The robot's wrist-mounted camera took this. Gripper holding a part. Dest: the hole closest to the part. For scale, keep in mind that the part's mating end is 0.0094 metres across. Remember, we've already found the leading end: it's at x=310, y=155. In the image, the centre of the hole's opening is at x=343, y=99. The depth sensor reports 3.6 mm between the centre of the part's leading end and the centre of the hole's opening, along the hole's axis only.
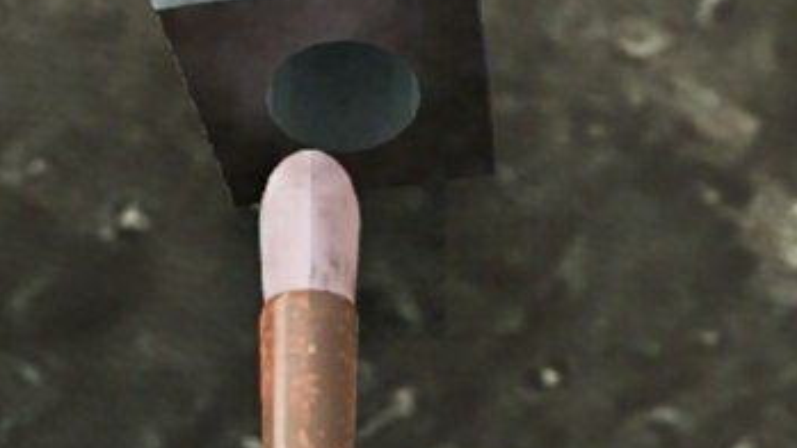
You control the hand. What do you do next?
Tilt the part's tail end 10 deg nearer to the camera, pivoting on its leading end. Move the part 3.2 mm to the right and 3.5 mm nearer to the camera. Then guide it straight in.
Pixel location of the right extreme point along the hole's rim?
x=420, y=99
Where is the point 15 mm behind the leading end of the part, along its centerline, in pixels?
x=309, y=302
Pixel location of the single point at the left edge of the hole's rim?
x=265, y=100
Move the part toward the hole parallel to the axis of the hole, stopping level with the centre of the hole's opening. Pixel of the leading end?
x=310, y=125
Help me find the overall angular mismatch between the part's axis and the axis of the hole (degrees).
10
